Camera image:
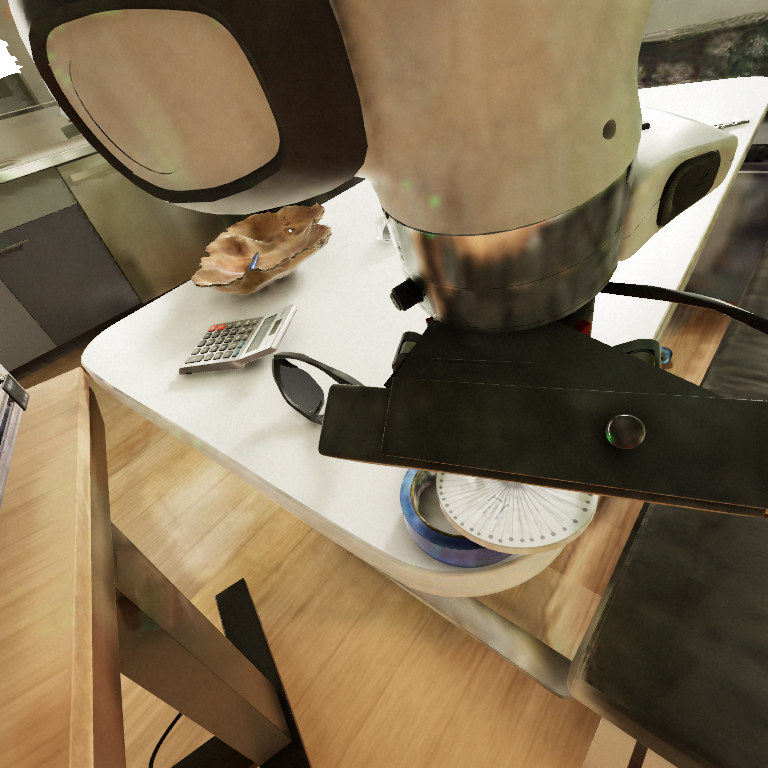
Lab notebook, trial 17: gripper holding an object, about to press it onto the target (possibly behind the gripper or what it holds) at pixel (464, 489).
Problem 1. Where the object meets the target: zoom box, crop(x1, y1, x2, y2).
crop(320, 290, 710, 680)
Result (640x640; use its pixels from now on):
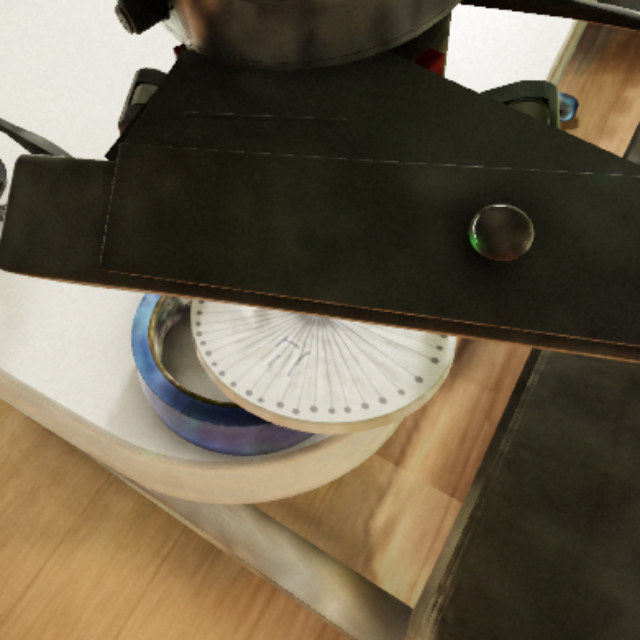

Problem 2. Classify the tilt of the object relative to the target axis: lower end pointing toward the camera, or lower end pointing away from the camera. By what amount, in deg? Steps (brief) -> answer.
If it were straight, the object would be seen about 36° from end-on
It's seen about 40° from end-on
Its upper end leans 40 - 36 = 4° away from the camera, so its lower end points toward the camera
=> Toward, 4°

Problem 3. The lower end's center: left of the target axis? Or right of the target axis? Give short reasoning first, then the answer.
Lower end at [316, 322], target at [237, 326]
Gap along the axis ≈ 13.3 mm
Pushed straight on, it lands at [317, 341]
Its miss has a component of 78.7 px right
Scale that way ≈ 2.35 px/mm
Offset = 78.7 / 2.35 = 33.5 mm
=> Right

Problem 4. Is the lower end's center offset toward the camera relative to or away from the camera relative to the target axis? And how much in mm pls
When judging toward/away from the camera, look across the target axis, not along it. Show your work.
Lower end at [316, 322], target at [237, 326]
Gap along the axis ≈ 13.3 mm
Pushed straight on, it lands at [317, 341]
Its miss has a component of 16.8 px toward the camera
Scale that way ≈ 1.94 px/mm
Offset = 16.8 / 1.94 = 8.7 mm
=> Toward, 8.7 mm

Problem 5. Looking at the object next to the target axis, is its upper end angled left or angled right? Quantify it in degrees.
Right, 1°

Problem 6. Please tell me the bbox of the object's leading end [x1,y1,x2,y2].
[192, 235, 454, 436]

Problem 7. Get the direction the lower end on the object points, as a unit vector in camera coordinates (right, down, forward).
[0.19, 0.79, 0.58]
